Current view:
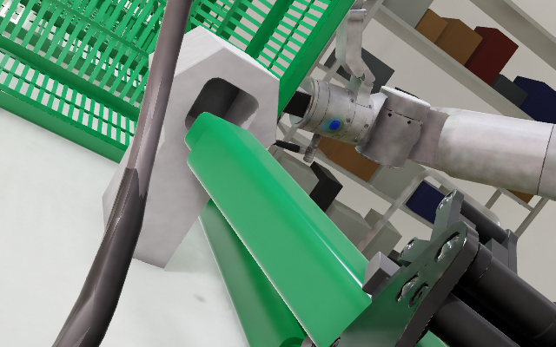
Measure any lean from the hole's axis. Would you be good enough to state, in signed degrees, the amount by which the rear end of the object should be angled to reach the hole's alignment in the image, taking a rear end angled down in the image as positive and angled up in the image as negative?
-12.9°
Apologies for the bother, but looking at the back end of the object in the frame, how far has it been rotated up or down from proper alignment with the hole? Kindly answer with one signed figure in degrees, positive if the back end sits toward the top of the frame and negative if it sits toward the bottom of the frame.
-12.9°
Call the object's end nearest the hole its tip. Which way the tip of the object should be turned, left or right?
It should be turned to the right.
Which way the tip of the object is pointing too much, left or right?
It points too much to the left.
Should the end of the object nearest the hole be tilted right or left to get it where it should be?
right
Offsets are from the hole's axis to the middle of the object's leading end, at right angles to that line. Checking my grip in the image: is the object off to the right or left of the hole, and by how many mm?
Left, 8.2 mm
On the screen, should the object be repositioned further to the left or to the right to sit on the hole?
It should be repositioned further to the right.
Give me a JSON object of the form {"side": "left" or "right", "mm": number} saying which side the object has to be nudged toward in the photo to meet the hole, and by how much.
{"side": "right", "mm": 8.2}
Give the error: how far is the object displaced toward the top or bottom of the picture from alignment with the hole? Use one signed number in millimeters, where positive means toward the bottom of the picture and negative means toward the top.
+4.9 mm
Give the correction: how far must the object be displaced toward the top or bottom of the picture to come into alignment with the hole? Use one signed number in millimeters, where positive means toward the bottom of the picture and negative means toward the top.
-4.9 mm
